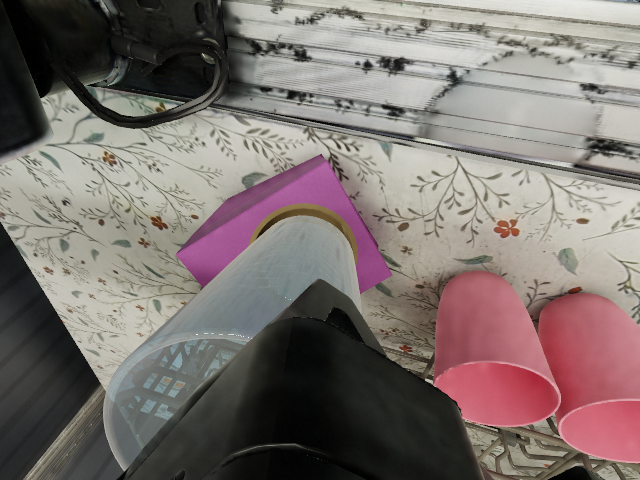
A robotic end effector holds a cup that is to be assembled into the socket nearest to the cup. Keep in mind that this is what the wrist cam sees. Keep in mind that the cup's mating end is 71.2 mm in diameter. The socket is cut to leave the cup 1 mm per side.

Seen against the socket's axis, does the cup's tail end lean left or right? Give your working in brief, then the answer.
Leading end at (305, 261)
50 mm back along its center line: (291, 299)
If it were straight, that would be at (311, 295)
The difference has a component of 20.2 px left
At about 1.85 px/mm, that's 20.2 / 1.85 = 10.9 mm
Its tail end leans asin(10.9 / 50) = 13° that way, so its leading end points right
So: Left

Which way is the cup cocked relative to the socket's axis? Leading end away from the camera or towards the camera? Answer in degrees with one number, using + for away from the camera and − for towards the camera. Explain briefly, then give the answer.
Leading end at (305, 261)
50 mm back along its center line: (291, 299)
If it were straight, that would be at (311, 295)
The difference has a component of 0.5 px away from the camera
At about 1.65 px/mm, that's 0.5 / 1.65 = 0.3 mm
Its tail end leans asin(0.3 / 50) = 0° that way
So: 0

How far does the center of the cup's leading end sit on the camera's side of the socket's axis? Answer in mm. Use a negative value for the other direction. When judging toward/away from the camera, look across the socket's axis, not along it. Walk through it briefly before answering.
Leading end at (305, 261), socket at (303, 257)
Gap along the axis ≈ 14.9 mm
Pushed straight in, it lands at (303, 254)
Its miss has a component of 3.4 px towards the camera
Scale that way ≈ 1.28 px/mm
Offset = 3.4 / 1.28 = 2.7 mm
So: 2.7
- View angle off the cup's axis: 25 degrees
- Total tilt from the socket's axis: 13 degrees
